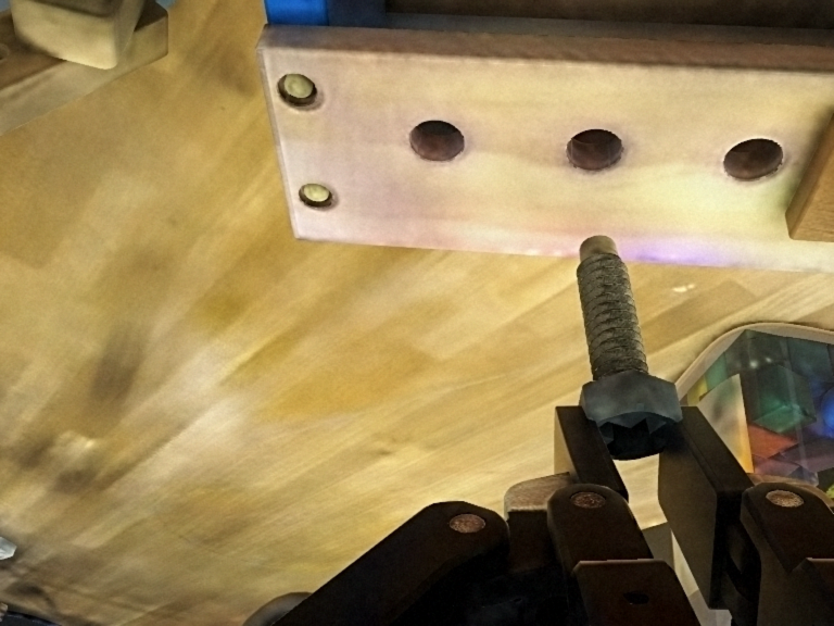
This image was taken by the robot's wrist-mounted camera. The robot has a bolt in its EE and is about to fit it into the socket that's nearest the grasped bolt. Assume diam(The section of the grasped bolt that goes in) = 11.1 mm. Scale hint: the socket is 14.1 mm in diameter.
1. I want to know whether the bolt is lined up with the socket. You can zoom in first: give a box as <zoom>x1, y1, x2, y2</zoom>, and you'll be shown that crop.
<zoom>420, 60, 780, 420</zoom>
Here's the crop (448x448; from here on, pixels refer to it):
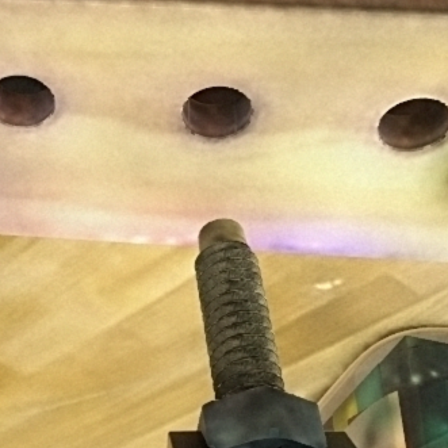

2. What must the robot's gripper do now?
Swing the bolt's tail end 6° to the left, pivoting on its leading end. Move the bolt 2.1 mm away from the viewer. Then guide it straight in.
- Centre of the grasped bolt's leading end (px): [220, 232]
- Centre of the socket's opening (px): [216, 113]
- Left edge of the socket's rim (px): [181, 116]
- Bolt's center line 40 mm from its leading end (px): [252, 411]
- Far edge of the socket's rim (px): [217, 138]
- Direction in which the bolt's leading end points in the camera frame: [0.01, -0.78, 0.63]
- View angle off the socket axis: 43°
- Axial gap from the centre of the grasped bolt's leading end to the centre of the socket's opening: 34.1 mm
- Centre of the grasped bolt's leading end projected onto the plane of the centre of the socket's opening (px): [215, 106]
